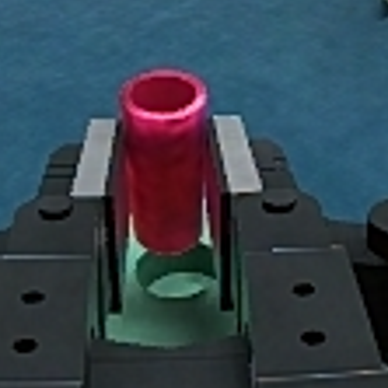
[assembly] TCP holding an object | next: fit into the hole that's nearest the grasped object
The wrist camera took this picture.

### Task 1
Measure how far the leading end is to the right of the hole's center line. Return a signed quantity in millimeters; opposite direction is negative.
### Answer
-0.9
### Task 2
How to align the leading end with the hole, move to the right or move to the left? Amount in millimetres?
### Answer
0.9 mm right
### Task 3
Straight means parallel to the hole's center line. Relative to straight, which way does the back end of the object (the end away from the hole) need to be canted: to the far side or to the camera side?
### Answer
Far side
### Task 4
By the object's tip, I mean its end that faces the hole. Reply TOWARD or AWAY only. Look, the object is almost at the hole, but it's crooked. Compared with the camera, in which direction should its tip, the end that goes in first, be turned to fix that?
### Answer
TOWARD
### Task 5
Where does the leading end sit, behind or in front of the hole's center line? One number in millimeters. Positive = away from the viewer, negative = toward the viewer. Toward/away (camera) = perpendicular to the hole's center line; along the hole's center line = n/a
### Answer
-4.1
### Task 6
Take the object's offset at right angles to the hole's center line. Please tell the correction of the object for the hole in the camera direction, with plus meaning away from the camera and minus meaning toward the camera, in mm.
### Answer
+4.1 mm
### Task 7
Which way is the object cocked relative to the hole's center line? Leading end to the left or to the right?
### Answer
left
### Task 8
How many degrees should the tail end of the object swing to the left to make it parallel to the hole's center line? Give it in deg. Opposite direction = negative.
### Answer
4
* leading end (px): (168, 232)
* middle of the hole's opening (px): (177, 267)
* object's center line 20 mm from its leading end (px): (165, 159)
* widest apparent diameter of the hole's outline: 88 px
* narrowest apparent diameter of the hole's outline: 56 px
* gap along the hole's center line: 13.9 mm
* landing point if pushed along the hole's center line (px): (175, 279)
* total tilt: 7°
